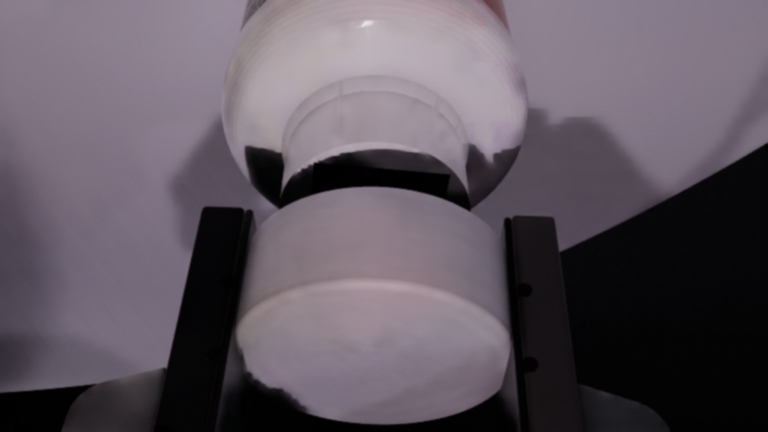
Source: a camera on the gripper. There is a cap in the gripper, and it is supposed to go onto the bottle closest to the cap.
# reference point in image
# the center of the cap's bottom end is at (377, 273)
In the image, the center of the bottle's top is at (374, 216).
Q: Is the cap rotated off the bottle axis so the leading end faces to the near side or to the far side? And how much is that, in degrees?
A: 6° to the near side
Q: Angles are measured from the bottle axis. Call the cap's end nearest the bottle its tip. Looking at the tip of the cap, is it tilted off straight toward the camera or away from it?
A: Toward
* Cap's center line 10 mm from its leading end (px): (374, 331)
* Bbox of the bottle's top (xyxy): [278, 142, 471, 279]
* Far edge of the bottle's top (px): (375, 280)
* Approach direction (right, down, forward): [-0.01, -0.70, 0.71]
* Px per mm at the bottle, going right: 6.2
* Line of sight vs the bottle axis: 44°
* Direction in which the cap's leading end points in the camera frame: [0.04, -0.77, 0.64]
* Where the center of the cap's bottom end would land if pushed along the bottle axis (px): (377, 217)
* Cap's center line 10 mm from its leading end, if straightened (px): (377, 326)
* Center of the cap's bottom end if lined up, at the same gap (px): (374, 273)
